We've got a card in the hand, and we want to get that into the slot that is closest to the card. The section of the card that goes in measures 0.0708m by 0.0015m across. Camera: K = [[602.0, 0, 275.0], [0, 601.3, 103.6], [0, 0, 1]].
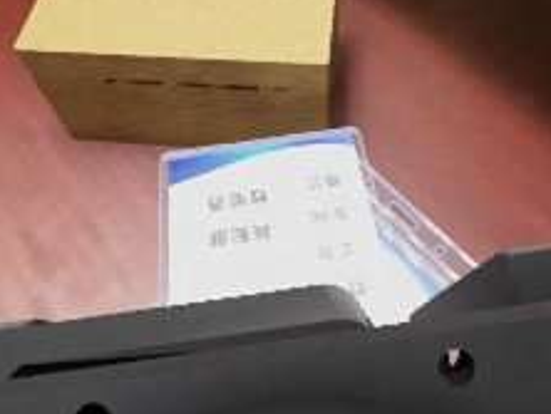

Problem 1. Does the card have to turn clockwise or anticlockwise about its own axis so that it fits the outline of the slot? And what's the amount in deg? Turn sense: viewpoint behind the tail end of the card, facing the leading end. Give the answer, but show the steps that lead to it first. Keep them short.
Across its leading end, its midline runs from [163, 152] to [354, 126]
Matched to the slot, that would run from [163, 152] to [354, 126]
So it's rolled about 0°
=> 0 deg

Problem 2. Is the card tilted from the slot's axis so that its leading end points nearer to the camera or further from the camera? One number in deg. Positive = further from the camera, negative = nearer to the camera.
8
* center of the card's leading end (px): [259, 139]
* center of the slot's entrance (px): [195, 85]
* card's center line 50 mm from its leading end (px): [276, 270]
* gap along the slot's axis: 20.5 mm
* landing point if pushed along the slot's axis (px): [267, 93]
